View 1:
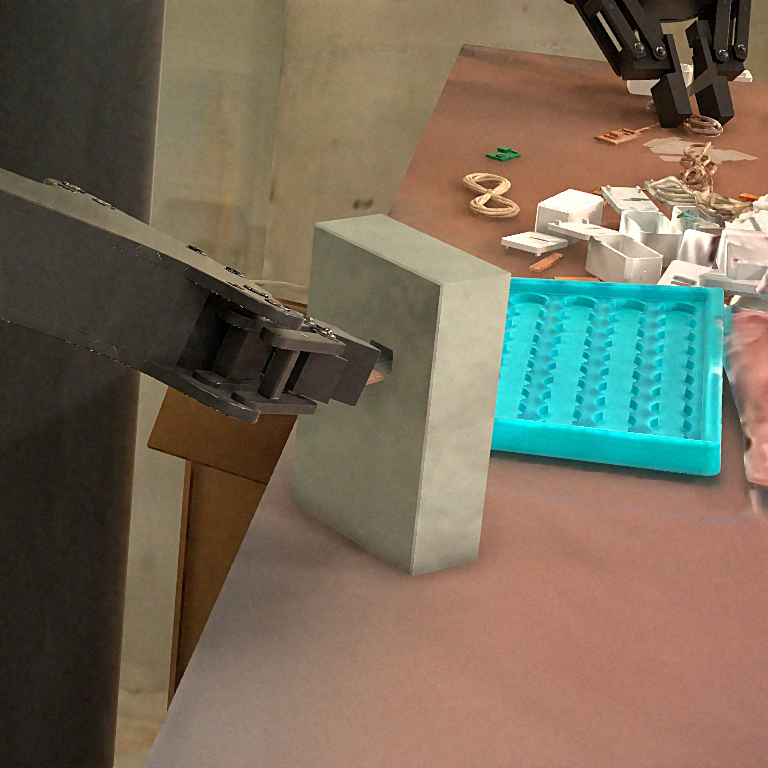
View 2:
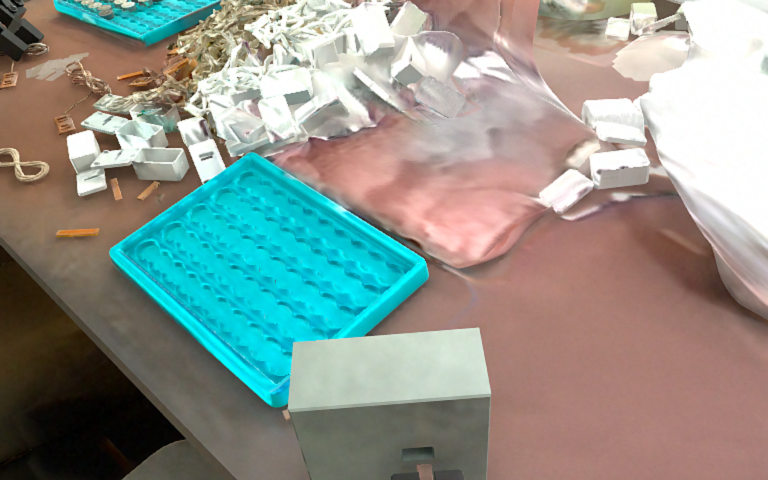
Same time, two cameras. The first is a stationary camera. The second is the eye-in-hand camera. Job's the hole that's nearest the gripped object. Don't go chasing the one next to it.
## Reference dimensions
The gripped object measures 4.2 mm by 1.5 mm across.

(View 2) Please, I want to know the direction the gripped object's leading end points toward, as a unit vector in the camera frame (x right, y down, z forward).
[-0.04, -0.74, 0.67]

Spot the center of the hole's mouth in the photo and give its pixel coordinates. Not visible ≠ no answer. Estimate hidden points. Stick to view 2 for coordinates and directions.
[417, 453]

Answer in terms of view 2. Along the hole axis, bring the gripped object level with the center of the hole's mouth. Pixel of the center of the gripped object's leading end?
[423, 460]

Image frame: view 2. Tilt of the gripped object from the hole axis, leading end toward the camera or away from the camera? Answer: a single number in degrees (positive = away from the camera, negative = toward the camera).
-5

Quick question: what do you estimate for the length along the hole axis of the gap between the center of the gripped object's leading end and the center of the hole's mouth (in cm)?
0.14 cm

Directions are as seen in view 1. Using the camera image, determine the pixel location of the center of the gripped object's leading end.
[378, 374]

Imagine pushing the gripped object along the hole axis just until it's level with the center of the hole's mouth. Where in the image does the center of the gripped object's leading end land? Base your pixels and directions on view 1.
[383, 373]

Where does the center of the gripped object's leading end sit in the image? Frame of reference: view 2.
[423, 465]

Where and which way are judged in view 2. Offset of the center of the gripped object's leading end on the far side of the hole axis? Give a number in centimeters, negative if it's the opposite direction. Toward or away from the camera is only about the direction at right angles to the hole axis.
+0.38

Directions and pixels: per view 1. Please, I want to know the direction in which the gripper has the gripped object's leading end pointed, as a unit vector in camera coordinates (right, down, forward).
[0.79, -0.23, 0.57]

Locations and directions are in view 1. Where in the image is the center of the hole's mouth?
[380, 357]
